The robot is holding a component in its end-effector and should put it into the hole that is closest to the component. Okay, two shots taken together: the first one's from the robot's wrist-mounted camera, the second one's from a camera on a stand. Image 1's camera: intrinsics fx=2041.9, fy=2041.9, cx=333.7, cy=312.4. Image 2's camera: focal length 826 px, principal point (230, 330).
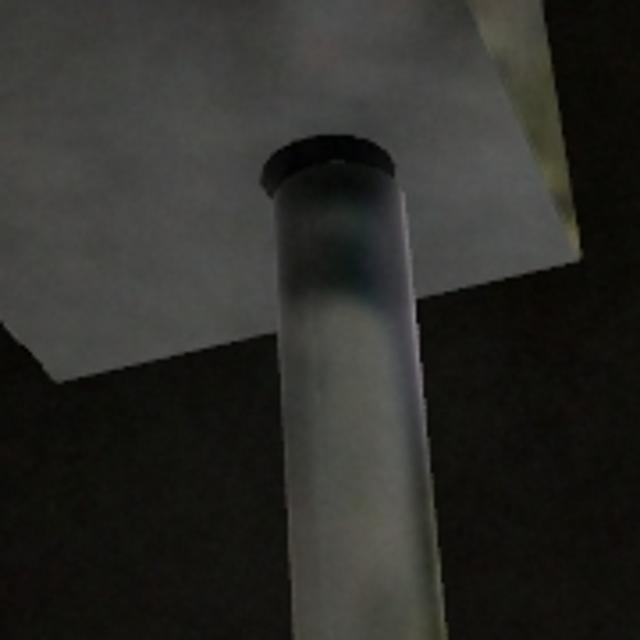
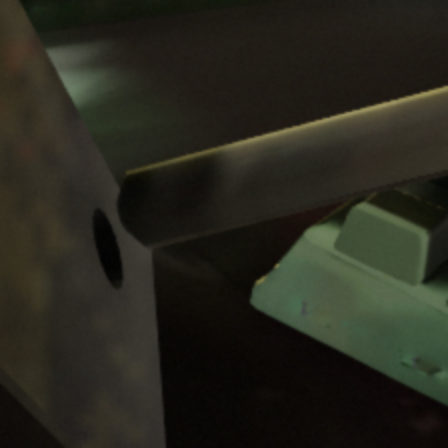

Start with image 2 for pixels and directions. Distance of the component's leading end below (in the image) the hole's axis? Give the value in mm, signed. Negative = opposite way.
-3.4
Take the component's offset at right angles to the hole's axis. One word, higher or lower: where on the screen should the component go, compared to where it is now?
lower
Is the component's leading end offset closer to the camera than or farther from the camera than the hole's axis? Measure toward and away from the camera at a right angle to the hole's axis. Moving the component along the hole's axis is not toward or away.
Closer
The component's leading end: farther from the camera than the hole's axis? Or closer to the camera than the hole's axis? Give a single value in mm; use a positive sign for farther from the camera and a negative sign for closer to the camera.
-1.5
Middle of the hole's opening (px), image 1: (328, 175)
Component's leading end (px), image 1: (336, 179)
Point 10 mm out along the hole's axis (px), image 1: (337, 292)
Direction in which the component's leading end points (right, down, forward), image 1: [-0.06, -0.84, 0.54]
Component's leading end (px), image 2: (122, 214)
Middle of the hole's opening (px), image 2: (108, 249)
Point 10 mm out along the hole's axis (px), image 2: (190, 228)
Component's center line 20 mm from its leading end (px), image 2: (293, 170)
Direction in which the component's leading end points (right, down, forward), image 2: [-0.96, 0.22, 0.15]
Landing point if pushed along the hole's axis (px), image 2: (97, 221)
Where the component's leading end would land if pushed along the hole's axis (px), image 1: (333, 144)
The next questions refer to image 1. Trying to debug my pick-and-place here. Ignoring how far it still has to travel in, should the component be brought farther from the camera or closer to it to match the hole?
Farther
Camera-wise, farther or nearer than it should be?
Nearer
